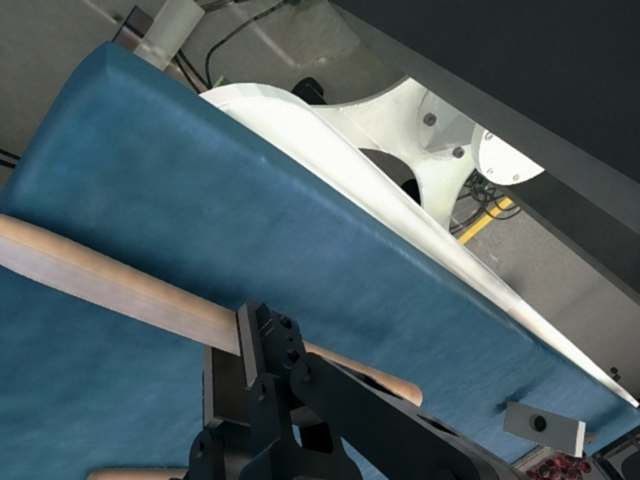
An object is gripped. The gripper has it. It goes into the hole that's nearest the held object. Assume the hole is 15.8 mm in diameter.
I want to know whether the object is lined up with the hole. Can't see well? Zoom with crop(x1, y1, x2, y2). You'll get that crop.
crop(370, 250, 600, 480)
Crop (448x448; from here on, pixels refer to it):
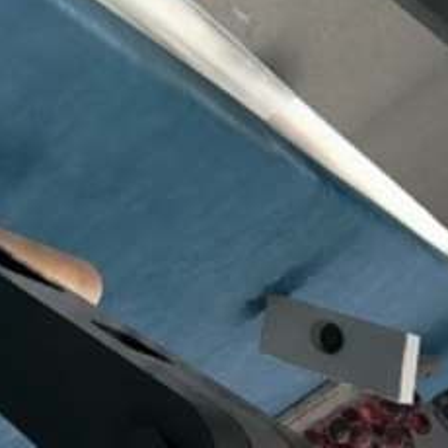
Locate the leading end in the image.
(86, 289)
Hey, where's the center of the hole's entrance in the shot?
(326, 336)
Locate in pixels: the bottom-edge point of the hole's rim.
(330, 354)
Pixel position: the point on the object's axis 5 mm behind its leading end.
(76, 285)
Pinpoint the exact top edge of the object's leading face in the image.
(85, 267)
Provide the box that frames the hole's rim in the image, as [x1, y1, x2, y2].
[308, 319, 343, 354]
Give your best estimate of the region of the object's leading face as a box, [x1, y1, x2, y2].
[68, 267, 104, 312]
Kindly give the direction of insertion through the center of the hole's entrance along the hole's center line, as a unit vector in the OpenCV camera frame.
[0.64, 0.38, 0.67]
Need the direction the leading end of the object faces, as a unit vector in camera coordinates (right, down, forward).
[0.70, 0.44, 0.56]
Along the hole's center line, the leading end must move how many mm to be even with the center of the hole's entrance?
Can't tell exactly from nearly end-on: about 223 to 271 mm. A look from the side would settle it.
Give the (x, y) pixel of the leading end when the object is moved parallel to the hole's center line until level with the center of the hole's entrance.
(323, 346)
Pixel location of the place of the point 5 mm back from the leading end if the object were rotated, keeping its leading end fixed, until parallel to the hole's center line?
(77, 287)
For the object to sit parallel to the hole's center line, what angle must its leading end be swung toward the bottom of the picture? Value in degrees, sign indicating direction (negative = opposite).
-6
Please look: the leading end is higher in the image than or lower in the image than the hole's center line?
lower
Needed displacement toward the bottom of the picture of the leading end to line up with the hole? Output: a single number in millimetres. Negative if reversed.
-4.4
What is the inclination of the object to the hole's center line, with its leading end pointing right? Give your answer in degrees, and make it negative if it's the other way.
5
